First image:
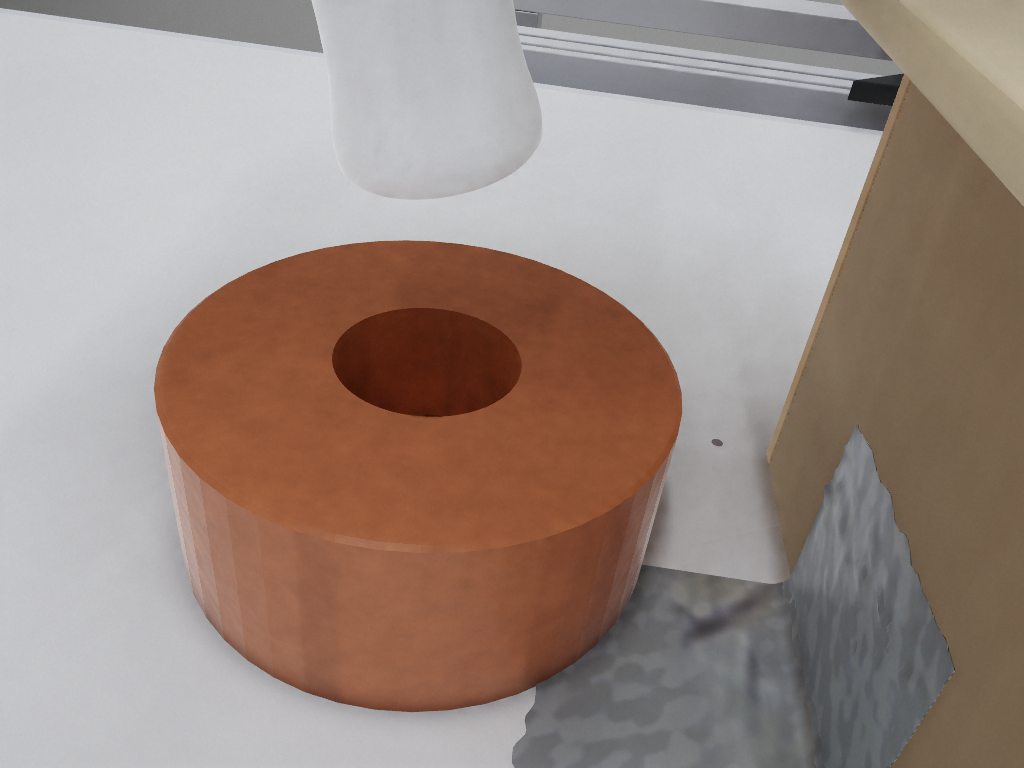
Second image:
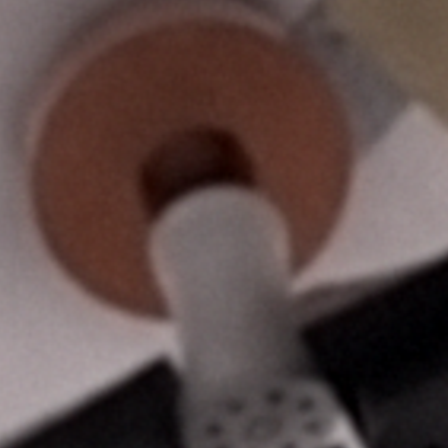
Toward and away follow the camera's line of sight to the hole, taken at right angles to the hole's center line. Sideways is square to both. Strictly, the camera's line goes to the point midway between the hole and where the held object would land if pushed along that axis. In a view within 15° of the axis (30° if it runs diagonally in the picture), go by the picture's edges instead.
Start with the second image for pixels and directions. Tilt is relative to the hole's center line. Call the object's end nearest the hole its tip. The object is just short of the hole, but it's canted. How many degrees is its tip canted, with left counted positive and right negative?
-7°
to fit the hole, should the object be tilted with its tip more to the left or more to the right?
left
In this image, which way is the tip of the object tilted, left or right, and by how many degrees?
Right, 7 degrees
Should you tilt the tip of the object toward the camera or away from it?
away
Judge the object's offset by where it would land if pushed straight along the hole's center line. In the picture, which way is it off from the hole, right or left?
left
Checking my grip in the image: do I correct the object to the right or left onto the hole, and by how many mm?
Right, 1 mm
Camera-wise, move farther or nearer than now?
Farther
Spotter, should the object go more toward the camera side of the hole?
No
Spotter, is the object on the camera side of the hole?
Yes
